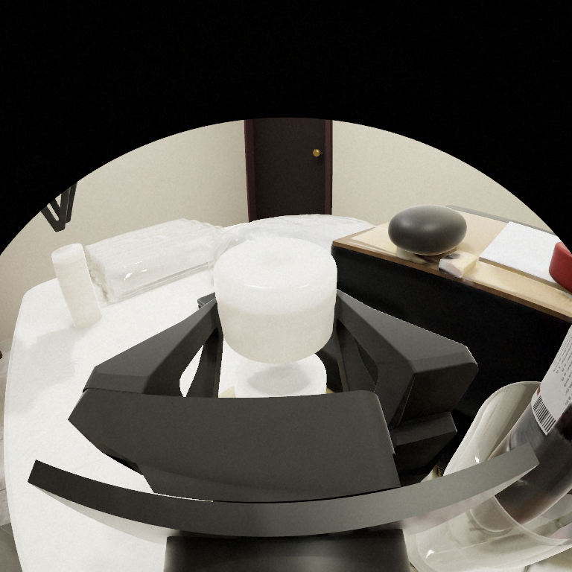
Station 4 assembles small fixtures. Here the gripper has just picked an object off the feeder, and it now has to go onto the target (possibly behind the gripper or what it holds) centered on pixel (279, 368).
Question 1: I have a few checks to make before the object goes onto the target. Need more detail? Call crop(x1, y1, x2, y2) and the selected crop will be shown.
crop(150, 230, 420, 500)
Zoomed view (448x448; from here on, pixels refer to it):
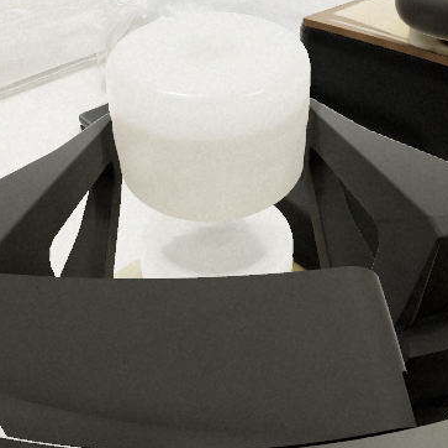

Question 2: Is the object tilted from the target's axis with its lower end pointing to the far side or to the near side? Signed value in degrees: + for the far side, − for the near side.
7

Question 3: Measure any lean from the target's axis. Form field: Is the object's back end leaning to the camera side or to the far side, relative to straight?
The back end leans 7° to the camera side.

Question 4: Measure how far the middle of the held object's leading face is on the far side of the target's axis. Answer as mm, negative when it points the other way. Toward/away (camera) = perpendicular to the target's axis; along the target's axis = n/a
-2.6

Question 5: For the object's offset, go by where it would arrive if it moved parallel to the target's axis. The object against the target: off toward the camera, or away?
toward the camera

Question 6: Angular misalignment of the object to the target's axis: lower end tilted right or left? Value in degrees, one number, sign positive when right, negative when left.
0
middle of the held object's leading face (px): (211, 153)
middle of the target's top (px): (215, 230)
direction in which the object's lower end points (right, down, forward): [0.02, 0.84, 0.54]
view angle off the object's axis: 50 degrees
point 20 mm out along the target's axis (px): (213, 182)
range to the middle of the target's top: 15.9 cm
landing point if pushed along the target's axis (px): (215, 235)
